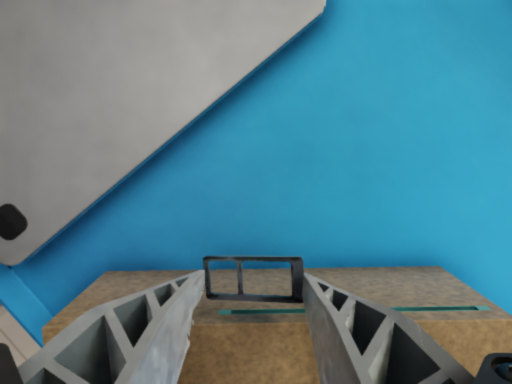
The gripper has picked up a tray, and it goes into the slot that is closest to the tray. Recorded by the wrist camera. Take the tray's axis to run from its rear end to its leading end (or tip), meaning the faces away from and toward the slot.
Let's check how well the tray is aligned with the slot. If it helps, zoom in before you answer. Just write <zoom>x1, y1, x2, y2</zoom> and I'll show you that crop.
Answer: <zoom>110, 94, 400, 384</zoom>
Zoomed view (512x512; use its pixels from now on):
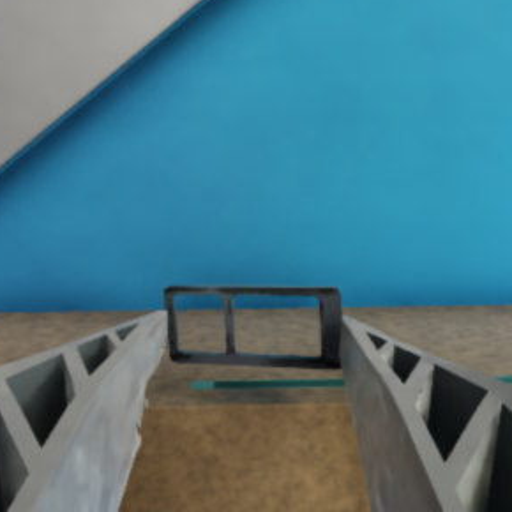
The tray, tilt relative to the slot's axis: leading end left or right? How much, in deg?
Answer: Left, 0.1°
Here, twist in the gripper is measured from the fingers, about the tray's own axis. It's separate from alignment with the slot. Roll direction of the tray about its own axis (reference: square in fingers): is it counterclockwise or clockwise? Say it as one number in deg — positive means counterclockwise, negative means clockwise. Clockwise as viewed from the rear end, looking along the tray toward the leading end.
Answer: -6.6
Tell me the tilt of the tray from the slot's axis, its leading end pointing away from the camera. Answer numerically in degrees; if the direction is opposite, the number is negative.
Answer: -0.8
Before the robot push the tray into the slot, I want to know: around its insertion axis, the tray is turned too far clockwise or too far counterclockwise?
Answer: Too far clockwise
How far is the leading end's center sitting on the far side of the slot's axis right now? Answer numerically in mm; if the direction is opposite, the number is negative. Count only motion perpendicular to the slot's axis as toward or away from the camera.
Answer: -6
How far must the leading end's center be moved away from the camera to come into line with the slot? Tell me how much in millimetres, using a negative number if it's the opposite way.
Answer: +6
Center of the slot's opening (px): [300, 383]
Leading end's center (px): [255, 364]
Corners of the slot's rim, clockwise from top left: [213, 381], [385, 378], [388, 385], [212, 388]
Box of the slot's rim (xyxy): [212, 378, 388, 388]
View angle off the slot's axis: 64.7°
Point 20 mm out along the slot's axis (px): [299, 279]
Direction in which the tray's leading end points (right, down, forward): [0.01, 0.99, 0.12]
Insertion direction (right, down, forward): [0.02, 0.99, 0.14]
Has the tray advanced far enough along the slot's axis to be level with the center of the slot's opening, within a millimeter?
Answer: No
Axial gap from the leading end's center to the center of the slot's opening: 7 mm
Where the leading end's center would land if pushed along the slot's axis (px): [256, 400]
